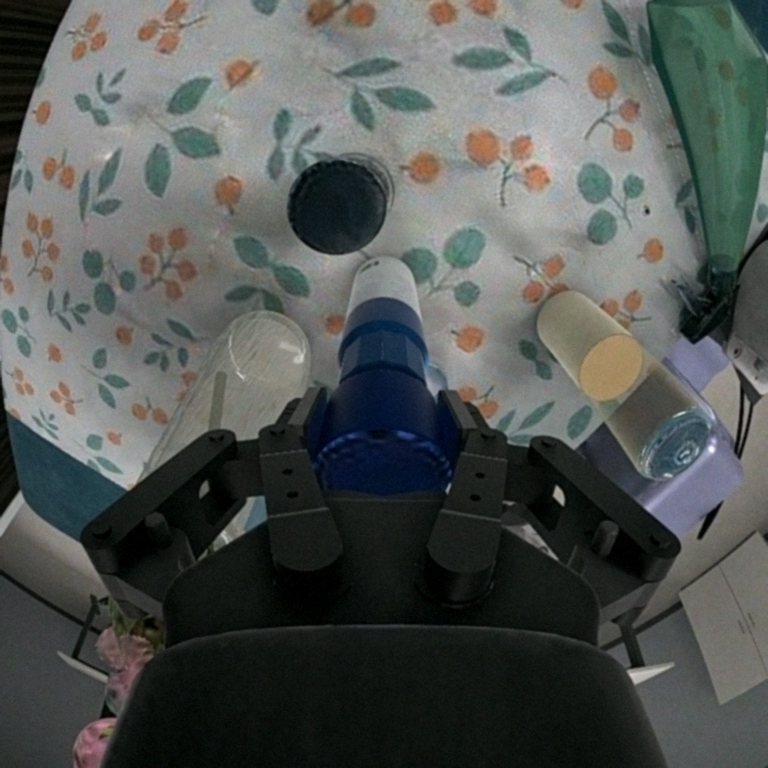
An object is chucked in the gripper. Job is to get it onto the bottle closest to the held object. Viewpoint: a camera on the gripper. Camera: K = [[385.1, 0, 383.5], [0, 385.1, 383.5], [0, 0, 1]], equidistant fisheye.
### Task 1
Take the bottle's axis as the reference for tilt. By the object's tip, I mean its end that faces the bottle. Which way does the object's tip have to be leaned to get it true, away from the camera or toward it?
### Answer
Away
